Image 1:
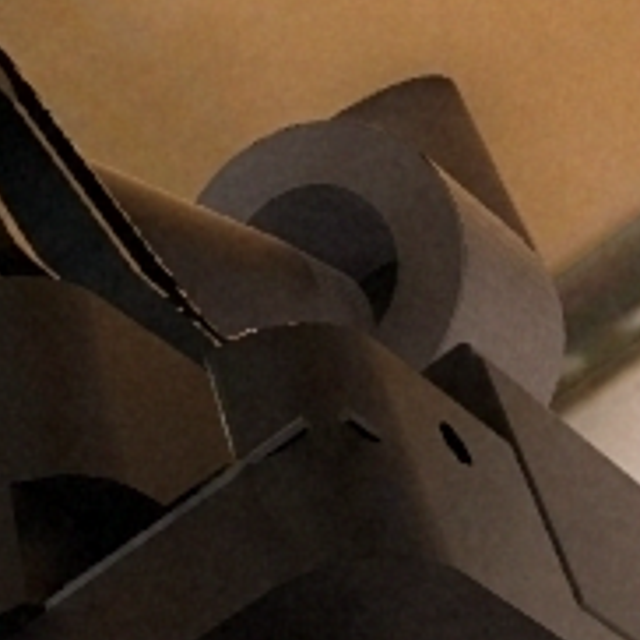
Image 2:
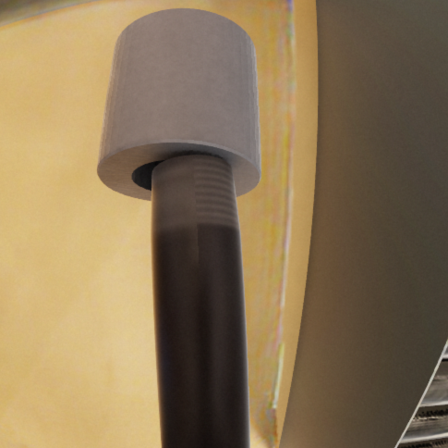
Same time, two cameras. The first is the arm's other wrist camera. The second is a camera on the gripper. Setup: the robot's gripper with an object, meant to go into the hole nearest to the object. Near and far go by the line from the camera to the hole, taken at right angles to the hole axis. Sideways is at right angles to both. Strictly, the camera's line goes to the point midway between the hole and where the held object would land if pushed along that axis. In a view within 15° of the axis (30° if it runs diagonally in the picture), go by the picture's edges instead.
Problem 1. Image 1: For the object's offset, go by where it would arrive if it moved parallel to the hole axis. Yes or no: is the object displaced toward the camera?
Yes
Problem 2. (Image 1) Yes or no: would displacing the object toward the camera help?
No
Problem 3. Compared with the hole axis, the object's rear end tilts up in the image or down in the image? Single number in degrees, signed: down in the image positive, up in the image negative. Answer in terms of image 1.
5
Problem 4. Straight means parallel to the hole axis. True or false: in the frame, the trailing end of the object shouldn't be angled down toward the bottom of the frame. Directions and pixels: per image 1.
True
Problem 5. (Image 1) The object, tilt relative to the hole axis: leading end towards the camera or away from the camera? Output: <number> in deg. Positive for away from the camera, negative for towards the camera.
-1
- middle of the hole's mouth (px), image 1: [308, 275]
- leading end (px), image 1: [307, 339]
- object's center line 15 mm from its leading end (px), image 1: [250, 320]
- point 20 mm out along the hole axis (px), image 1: [240, 234]
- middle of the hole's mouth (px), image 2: [178, 179]
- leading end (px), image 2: [192, 172]
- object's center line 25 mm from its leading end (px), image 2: [197, 274]
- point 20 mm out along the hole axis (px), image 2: [176, 252]
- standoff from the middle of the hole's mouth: 1.6 mm
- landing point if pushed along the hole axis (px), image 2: [192, 167]
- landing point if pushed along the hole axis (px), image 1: [312, 342]
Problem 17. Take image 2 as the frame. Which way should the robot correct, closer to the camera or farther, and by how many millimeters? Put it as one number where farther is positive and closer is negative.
+8.4 mm
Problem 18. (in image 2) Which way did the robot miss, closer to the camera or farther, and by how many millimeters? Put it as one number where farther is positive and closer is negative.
-8.4 mm
